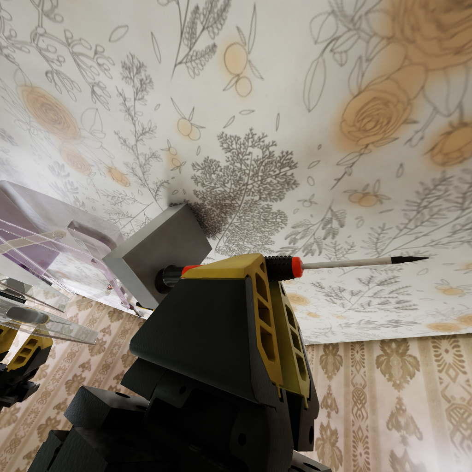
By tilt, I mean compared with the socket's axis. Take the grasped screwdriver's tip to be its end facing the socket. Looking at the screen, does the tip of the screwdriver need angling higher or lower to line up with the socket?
Higher
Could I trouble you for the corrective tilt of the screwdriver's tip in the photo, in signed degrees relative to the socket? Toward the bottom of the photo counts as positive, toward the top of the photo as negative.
-4.0°
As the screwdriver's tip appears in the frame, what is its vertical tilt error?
Tip tilted down
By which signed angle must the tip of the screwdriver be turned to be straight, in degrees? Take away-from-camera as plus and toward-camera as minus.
+2.8°
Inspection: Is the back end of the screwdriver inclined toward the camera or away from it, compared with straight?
The back end is inclined 2.8° away from the camera.
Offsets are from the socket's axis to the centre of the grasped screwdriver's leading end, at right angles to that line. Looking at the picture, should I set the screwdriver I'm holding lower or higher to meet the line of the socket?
lower
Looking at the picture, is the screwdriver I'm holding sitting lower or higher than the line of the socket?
higher
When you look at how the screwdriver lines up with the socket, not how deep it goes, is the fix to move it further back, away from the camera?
Yes
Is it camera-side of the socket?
Yes.
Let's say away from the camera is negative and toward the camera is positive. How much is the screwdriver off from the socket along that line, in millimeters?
+3.1 mm
